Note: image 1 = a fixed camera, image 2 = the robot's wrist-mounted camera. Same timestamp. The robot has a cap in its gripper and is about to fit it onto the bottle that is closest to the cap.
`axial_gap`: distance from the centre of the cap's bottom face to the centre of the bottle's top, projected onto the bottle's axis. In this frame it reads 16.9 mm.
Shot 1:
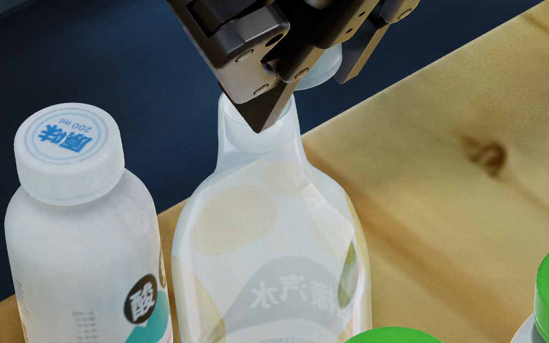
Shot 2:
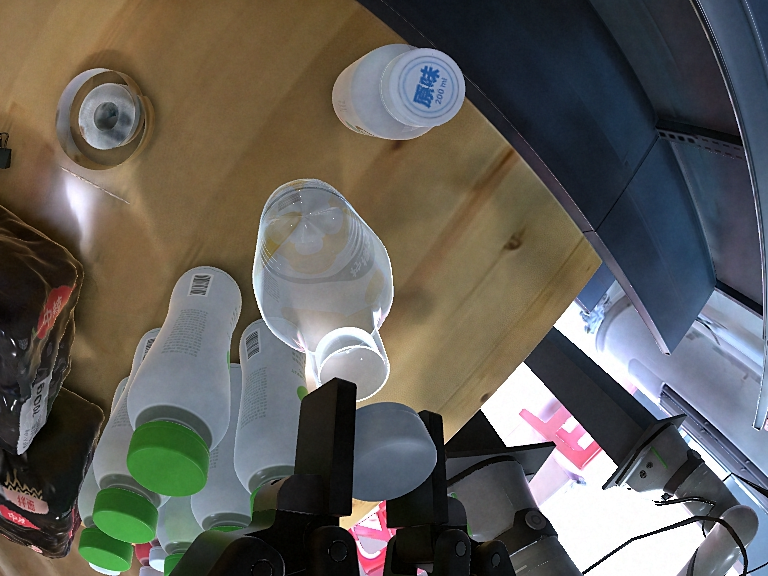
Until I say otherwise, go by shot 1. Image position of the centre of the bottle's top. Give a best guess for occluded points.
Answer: [256, 102]
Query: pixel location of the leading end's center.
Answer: [294, 60]
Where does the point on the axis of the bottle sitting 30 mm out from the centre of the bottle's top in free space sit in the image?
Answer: [250, 30]
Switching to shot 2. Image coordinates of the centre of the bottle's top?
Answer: [353, 374]
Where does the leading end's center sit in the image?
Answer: [375, 437]
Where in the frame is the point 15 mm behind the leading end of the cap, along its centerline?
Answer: [390, 474]
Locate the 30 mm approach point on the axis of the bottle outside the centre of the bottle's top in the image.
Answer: [377, 444]
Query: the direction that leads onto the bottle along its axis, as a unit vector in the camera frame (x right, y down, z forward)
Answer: [-0.27, -0.43, 0.86]
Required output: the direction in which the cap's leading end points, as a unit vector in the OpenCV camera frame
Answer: [-0.29, -0.39, 0.87]
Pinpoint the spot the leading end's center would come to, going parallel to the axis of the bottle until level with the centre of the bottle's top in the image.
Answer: [363, 402]
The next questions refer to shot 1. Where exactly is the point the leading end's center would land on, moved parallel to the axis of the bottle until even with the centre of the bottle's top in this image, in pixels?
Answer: [297, 101]
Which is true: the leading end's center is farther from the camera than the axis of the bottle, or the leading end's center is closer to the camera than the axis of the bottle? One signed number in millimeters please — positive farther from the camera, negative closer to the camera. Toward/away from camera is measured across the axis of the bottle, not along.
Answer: -0.9
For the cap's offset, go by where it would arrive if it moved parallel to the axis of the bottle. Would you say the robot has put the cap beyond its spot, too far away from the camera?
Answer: No
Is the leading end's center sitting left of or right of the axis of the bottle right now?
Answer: Right
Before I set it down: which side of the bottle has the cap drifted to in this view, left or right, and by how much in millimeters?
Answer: Right, 13.1 millimeters
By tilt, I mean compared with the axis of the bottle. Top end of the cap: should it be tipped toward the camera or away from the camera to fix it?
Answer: toward
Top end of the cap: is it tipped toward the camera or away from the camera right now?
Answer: away
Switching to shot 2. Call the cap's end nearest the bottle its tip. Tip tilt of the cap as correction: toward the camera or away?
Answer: As correction, the tip should be tilted 2° toward the camera.
